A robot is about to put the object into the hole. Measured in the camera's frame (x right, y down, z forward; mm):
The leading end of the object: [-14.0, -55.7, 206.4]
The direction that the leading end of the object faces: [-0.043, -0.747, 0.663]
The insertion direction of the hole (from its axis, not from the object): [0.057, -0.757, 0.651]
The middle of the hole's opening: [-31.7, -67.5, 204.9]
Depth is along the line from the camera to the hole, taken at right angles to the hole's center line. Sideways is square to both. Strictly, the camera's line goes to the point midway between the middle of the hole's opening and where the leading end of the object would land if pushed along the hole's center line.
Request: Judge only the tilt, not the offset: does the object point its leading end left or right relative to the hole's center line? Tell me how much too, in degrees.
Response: left, 5°
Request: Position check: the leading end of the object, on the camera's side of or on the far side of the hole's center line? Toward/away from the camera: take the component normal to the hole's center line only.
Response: far side
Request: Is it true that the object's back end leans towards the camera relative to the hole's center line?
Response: yes
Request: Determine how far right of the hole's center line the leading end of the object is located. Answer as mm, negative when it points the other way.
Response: 19.9
